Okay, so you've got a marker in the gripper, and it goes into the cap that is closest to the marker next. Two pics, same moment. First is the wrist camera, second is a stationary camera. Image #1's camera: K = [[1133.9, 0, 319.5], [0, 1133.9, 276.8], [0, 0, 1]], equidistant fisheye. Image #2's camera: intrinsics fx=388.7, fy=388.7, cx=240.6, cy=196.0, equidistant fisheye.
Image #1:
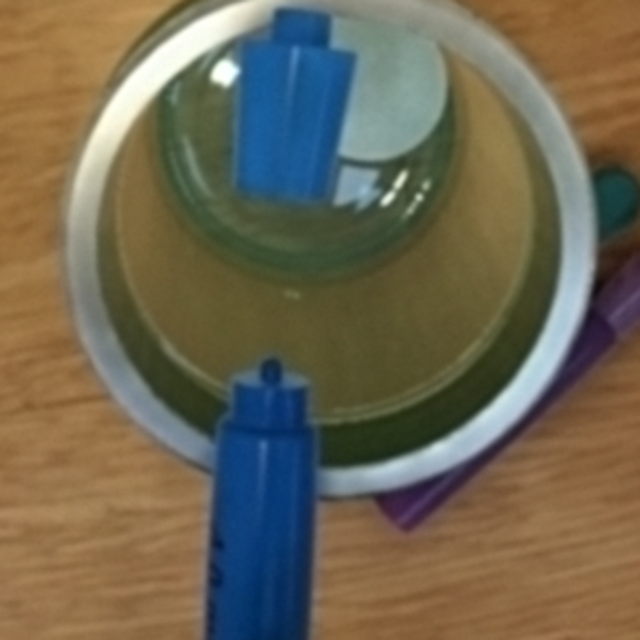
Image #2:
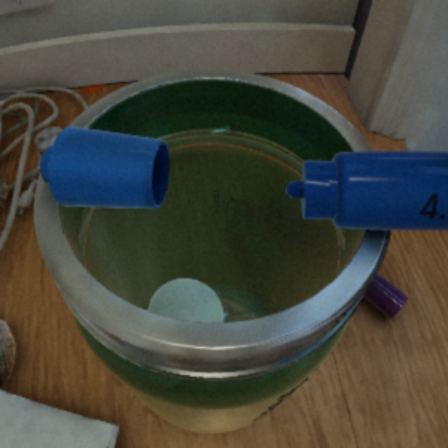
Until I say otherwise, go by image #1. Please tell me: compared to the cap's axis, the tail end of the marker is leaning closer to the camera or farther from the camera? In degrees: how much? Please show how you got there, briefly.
Leading end at (272, 356)
30 mm back along its center line: (262, 537)
If it were straight, that would be at (251, 531)
The difference has a component of 5.2 px closer to the camera
At about 2.5 px/mm, that's 5.2 / 2.5 = 2.1 mm
Its tail end leans asin(2.1 / 30) = 4° that way, so its leading end points farther from the camera
=> Closer, 4°
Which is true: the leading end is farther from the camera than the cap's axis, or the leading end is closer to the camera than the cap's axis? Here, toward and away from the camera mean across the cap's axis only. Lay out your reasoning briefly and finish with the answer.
Image #1: leading end at (272, 356), cap at (281, 193)
Image #2: leading end at (285, 189), cap at (161, 174)
Let g be the gap along the axis, d the offset away from image #1's camera, and s the offset to the right in image #1
s ≈ 1.6 mm
In image #1 it looks 25.4 mm out along the axis: 0.99 g - 0.12 d = 25.4
In image #2 it looks 0.7 mm across the axis (down is positive): 0.63 d - 0.77 s = 0.7
Solving: g = 26.0 mm, d = 3.1 mm
=> Farther
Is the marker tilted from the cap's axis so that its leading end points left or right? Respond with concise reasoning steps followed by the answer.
Leading end at (272, 356)
30 mm back along its center line: (262, 537)
If it were straight, that would be at (251, 531)
The difference has a component of 11.1 px right
At about 6.14 px/mm, that's 11.1 / 6.14 = 1.8 mm
Its tail end leans asin(1.8 / 30) = 3° that way, so its leading end points left
=> Left
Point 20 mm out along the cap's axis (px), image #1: (265, 322)
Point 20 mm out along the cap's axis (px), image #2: (257, 183)
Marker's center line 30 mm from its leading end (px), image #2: (420, 190)
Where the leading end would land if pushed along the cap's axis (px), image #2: (165, 178)
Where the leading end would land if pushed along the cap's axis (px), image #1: (292, 191)
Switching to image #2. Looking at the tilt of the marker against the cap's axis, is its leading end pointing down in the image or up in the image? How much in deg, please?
Down, 5°
